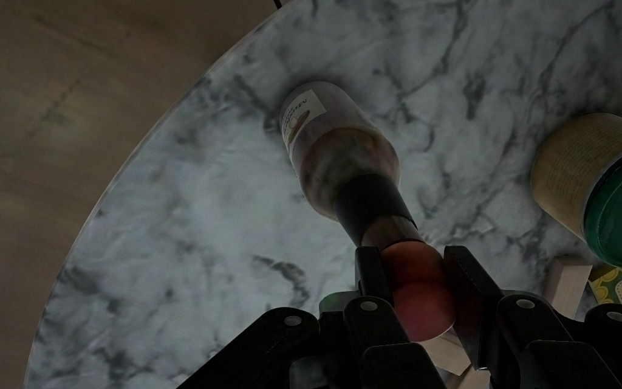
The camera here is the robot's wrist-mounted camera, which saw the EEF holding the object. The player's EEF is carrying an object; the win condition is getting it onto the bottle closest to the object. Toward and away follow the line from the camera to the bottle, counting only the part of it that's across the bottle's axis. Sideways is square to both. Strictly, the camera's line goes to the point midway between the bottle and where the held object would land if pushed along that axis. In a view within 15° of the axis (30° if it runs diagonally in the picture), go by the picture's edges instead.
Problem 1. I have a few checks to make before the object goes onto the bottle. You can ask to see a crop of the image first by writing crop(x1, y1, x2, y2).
crop(370, 200, 490, 320)
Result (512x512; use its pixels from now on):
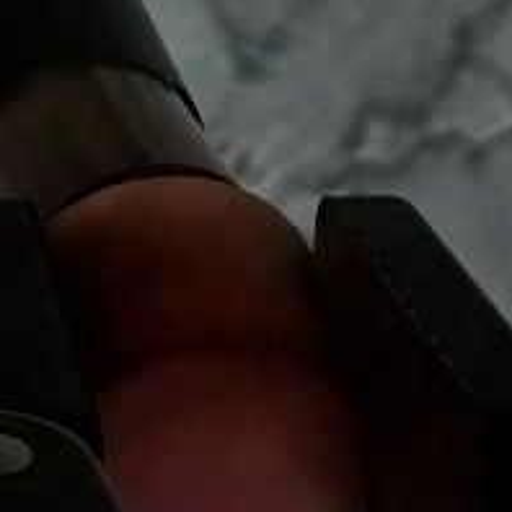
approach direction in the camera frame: [-0.16, -0.42, 0.89]
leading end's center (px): (158,310)
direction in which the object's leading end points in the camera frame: [0.01, -0.47, 0.88]
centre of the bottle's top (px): (145,280)
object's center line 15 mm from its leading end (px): (191,439)
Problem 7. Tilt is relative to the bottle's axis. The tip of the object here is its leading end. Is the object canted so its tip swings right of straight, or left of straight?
Right
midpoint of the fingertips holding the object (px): (161,312)
